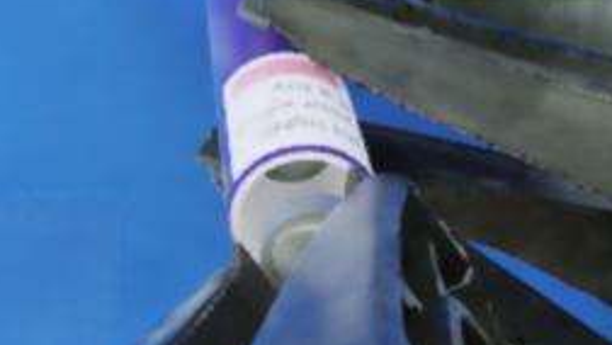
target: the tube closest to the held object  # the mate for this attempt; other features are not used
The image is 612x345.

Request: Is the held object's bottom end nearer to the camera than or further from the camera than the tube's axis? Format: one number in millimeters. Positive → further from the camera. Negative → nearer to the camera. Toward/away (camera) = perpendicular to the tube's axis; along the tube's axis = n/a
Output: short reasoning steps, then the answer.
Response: Leading end at (319, 241), tube at (303, 214)
Gap along the axis ≈ 6.5 mm
Pushed straight in, it lands at (309, 196)
Its miss has a component of 16.3 px nearer to the camera
Scale that way ≈ 10.14 px/mm
Offset = 16.3 / 10.14 = 1.6 mm
Answer: -1.6
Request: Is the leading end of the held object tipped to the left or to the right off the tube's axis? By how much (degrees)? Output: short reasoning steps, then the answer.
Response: Leading end at (319, 241)
10 mm back along its center line: (306, 312)
If it were straight, that would be at (338, 322)
The difference has a component of 28.4 px to the left
At about 14.5 px/mm, that's 28.4 / 14.5 = 2.0 mm
Its tail end leans asin(2.0 / 10) = 12° that way, so its leading end points to the right
Answer: right, 12°
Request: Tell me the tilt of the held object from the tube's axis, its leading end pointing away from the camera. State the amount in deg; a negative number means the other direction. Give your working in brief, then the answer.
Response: Leading end at (319, 241)
10 mm back along its center line: (306, 312)
If it were straight, that would be at (338, 322)
The difference has a component of 14.7 px nearer to the camera
At about 11.27 px/mm, that's 14.7 / 11.27 = 1.3 mm
Its tail end leans asin(1.3 / 10) = 7° that way, so its leading end points further from the camera
Answer: 7
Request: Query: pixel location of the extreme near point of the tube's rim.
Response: (291, 159)
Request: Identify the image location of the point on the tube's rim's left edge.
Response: (239, 228)
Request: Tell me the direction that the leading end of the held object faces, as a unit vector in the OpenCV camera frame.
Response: [0.11, -0.46, 0.88]
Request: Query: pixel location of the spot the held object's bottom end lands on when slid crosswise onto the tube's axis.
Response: (313, 259)
